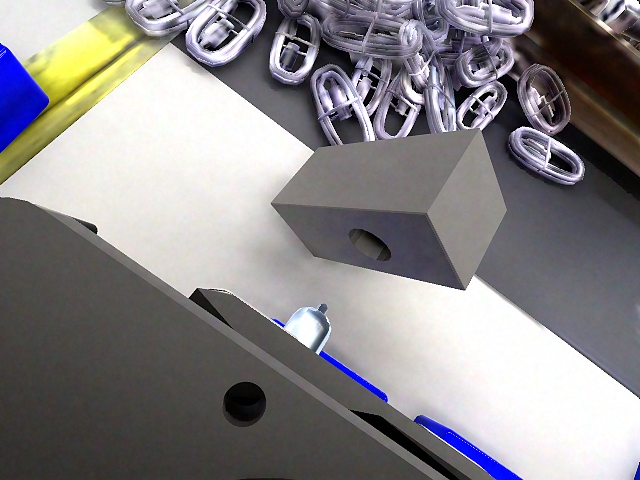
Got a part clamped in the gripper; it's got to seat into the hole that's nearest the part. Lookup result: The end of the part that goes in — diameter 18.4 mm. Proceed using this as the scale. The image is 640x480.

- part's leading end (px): [325, 304]
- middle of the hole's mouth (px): [369, 245]
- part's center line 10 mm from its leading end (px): [313, 322]
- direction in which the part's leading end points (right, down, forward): [0.52, -0.69, 0.50]
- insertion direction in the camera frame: [0.56, -0.74, 0.37]
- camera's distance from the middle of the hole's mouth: 17.9 cm
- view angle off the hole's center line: 64°
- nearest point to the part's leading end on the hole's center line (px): [327, 307]
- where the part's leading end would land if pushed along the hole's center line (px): [368, 241]
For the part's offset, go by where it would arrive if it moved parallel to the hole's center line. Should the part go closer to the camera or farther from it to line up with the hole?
Farther
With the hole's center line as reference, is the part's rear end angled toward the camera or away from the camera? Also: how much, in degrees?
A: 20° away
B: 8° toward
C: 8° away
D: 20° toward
B
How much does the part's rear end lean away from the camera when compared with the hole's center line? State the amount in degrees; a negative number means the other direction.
-8
